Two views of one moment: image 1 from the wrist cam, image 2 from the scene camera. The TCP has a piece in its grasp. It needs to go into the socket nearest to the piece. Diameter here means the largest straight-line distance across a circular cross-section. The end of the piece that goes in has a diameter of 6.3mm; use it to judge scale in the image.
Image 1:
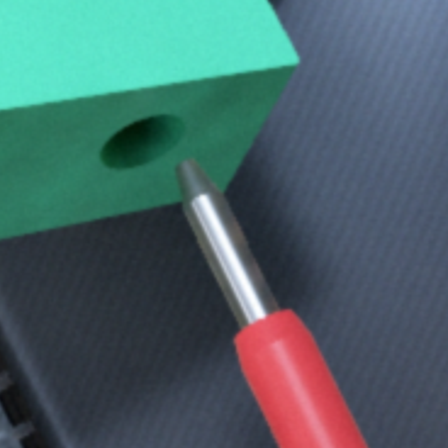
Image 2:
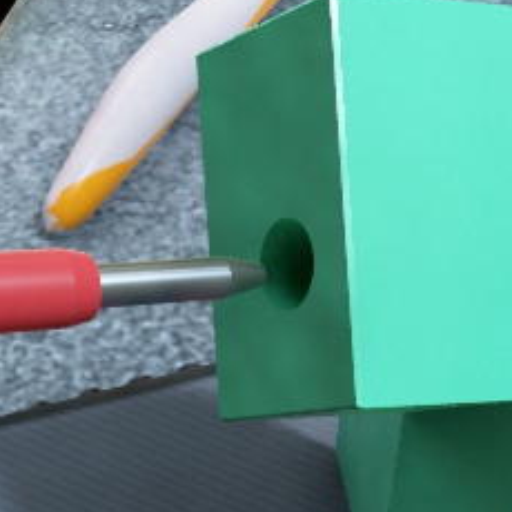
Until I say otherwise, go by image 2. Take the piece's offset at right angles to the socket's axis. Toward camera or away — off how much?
3 mm toward the camera.
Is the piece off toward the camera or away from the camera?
toward the camera
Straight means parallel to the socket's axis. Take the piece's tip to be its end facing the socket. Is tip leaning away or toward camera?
toward
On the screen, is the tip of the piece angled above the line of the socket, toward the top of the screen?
Yes
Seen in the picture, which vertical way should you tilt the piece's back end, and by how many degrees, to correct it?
Up, 3.3°
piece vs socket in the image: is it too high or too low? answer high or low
low
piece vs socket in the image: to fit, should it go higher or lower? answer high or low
high
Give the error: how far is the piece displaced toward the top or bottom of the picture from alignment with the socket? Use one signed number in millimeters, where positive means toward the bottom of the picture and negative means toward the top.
+1 mm
